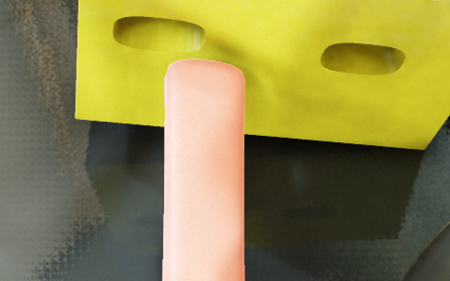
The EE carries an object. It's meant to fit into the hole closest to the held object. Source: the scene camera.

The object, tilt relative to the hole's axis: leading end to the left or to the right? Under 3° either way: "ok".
ok
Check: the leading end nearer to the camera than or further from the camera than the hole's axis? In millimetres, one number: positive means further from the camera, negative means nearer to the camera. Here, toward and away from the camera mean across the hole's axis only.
4.6
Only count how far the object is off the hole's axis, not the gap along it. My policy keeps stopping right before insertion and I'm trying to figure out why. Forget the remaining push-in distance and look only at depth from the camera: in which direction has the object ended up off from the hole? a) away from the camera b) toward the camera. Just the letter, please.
a
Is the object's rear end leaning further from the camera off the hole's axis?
no
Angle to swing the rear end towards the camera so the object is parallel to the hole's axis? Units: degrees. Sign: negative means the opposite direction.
-3
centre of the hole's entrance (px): x=159, y=35
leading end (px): x=205, y=65
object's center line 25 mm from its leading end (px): x=204, y=142
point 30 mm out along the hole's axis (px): x=153, y=131
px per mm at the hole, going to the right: 4.0
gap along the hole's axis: 5.6 mm
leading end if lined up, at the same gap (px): x=158, y=51
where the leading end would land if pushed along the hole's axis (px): x=205, y=49
